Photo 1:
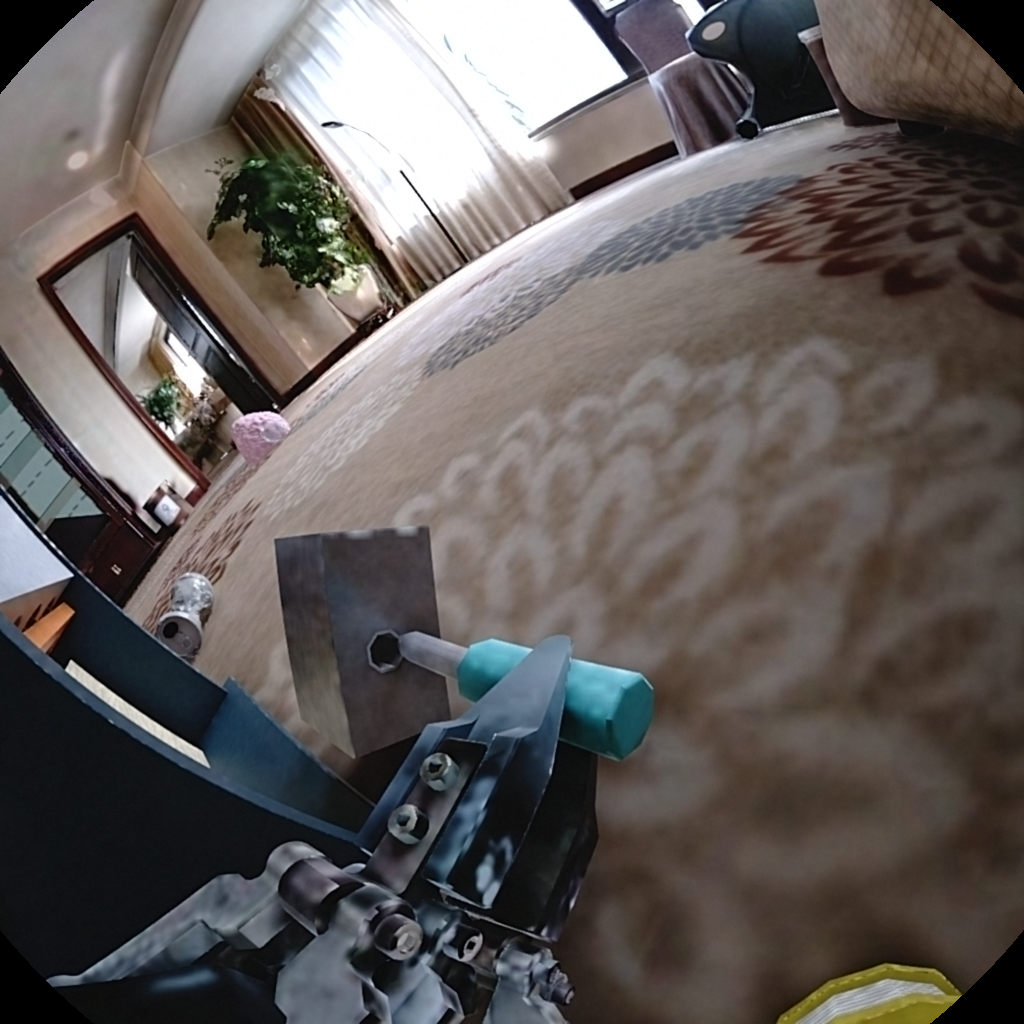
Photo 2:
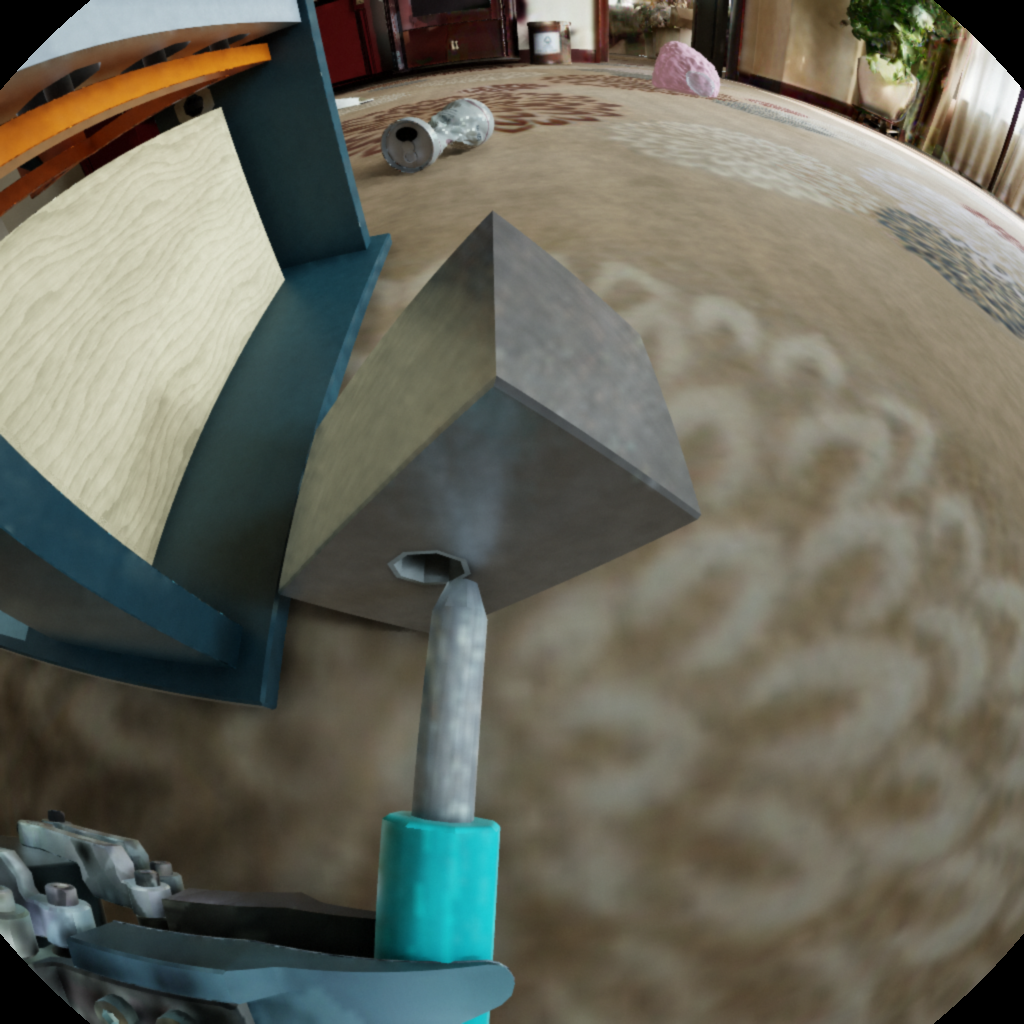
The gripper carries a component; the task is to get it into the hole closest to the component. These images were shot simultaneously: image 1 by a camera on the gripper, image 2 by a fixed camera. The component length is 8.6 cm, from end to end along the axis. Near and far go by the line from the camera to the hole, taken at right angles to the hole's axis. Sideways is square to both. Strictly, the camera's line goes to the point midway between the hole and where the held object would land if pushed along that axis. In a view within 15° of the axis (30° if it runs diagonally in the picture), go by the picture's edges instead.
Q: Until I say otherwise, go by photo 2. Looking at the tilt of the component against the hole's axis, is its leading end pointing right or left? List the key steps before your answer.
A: Leading end at (463, 583)
50 mm back along its center line: (439, 877)
If it were straight, that would be at (468, 879)
The difference has a component of 29.0 px left
At about 6.65 px/mm, that's 29.0 / 6.65 = 4.4 mm
Its back end leans asin(4.4 / 50) = 5° that way, so its leading end points right
Answer: Right
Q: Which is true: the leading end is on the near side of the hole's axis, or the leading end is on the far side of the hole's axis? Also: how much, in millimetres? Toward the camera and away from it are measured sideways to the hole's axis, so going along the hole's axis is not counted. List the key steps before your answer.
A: Photo 2: leading end at (463, 583), hole at (429, 569)
Photo 1: leading end at (403, 642), hole at (386, 651)
Let g be the gap along the axis, d the offset away from photo 2's camera, and s the offset to the right in photo 2
s ≈ 6.0 mm
In photo 2 it looks 2.2 mm out along the axis: 0.91 g + 0.42 d - 0.02 s = 2.2
In photo 1 it looks -4.4 mm across the axis (down is positive): 0.49 d - 0.87 s = -4.4
Solving: g = 1.8 mm, d = 1.7 mm
Answer: Far side, 1.7 mm
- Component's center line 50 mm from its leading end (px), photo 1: (507, 681)
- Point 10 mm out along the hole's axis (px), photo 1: (403, 656)
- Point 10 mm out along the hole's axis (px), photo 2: (427, 623)
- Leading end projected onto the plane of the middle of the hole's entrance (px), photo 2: (463, 574)
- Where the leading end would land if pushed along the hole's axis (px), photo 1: (400, 641)
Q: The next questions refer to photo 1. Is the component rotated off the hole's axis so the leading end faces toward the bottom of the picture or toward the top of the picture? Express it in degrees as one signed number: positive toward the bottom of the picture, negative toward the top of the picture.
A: -5
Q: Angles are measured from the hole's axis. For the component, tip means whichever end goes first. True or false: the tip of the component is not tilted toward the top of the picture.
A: False
